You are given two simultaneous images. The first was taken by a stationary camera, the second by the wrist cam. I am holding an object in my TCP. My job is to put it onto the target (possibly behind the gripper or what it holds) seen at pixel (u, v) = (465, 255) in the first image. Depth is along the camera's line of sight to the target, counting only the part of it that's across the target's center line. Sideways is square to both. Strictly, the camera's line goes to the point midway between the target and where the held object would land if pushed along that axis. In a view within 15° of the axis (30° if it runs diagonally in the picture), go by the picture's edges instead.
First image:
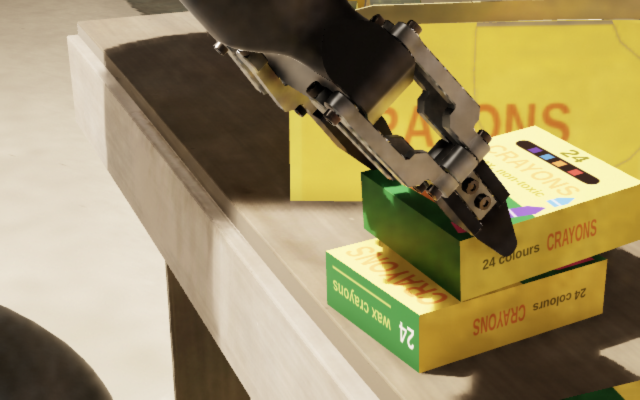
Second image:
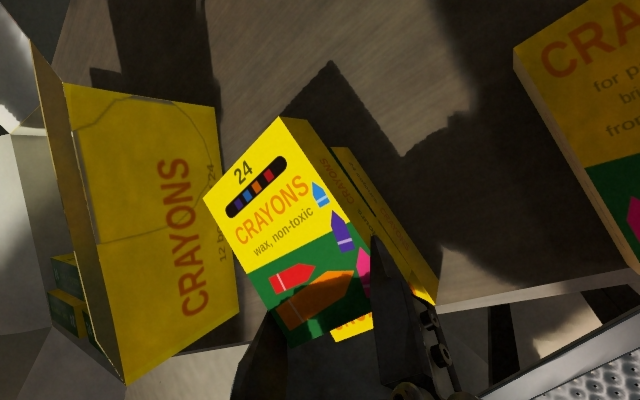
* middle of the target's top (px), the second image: x=333, y=250
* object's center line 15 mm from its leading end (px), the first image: x=503, y=202
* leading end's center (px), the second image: x=311, y=224
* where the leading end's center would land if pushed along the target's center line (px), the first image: x=500, y=244
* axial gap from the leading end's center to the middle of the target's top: 5.2 mm
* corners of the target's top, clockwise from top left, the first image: x=324, y=250, x=502, y=205, x=608, y=259, x=418, y=315
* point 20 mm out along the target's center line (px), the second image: x=314, y=261
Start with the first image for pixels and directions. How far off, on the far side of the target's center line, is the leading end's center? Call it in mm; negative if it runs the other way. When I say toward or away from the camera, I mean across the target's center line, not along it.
+12.4
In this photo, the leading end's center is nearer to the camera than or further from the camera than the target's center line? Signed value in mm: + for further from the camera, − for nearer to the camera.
+12.4
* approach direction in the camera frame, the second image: [0.53, -0.14, 0.84]
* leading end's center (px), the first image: x=501, y=233
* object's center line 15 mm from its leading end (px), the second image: x=297, y=230
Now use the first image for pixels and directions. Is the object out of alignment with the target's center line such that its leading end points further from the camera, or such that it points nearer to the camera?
further
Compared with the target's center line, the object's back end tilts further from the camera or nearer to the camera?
nearer
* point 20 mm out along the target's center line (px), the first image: x=467, y=210
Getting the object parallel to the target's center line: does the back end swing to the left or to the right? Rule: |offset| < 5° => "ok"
ok
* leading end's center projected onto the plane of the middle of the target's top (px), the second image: x=315, y=222
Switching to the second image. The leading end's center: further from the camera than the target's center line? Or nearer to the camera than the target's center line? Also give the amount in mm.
2.4 mm further
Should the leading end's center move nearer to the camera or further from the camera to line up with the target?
nearer
